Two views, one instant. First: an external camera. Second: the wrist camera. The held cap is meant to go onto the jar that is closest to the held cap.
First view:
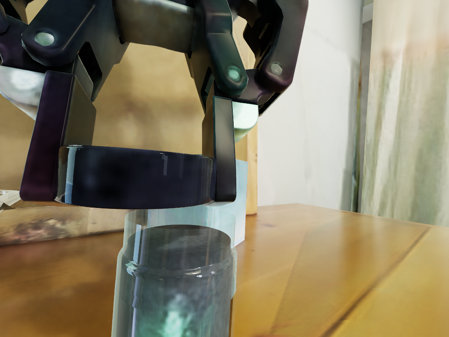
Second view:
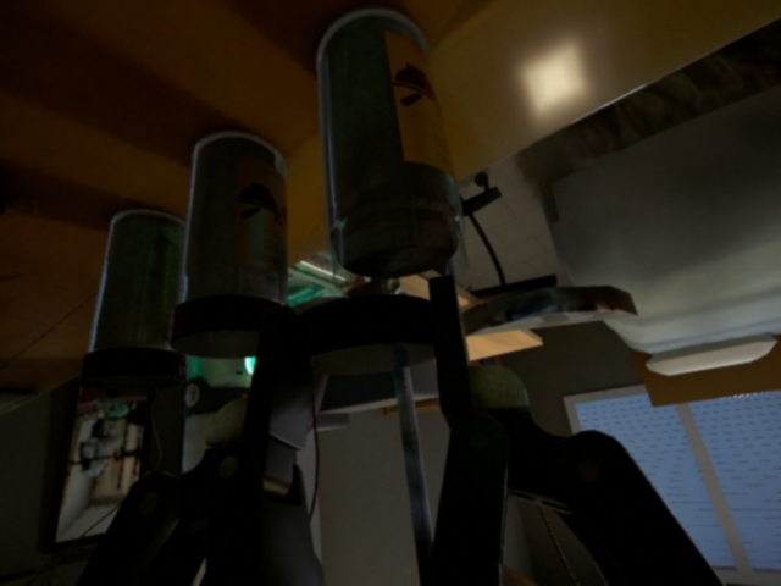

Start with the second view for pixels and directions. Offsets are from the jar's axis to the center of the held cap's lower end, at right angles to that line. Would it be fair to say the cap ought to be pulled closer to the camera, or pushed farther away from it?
pulled
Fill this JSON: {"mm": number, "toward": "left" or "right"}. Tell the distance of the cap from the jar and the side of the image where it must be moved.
{"mm": 11.3, "toward": "right"}
